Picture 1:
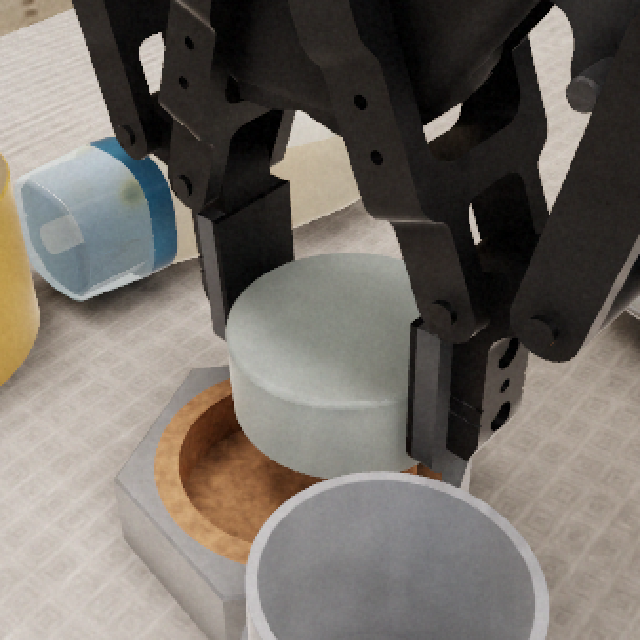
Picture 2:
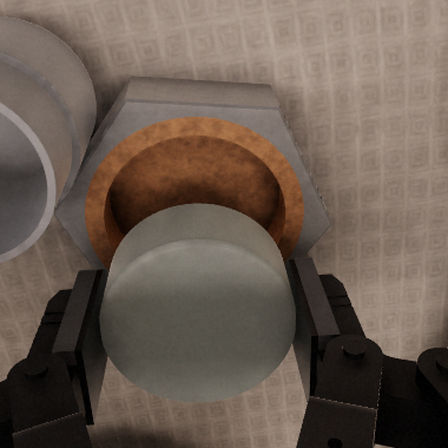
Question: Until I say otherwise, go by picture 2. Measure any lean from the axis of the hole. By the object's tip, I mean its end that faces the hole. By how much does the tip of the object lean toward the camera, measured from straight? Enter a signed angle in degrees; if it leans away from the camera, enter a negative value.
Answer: -4°
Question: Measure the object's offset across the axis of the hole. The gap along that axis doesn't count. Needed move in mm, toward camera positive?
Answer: 16.5 mm
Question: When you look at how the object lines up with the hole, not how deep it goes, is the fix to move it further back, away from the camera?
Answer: No
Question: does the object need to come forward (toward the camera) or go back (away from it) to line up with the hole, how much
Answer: forward, 16.5 mm
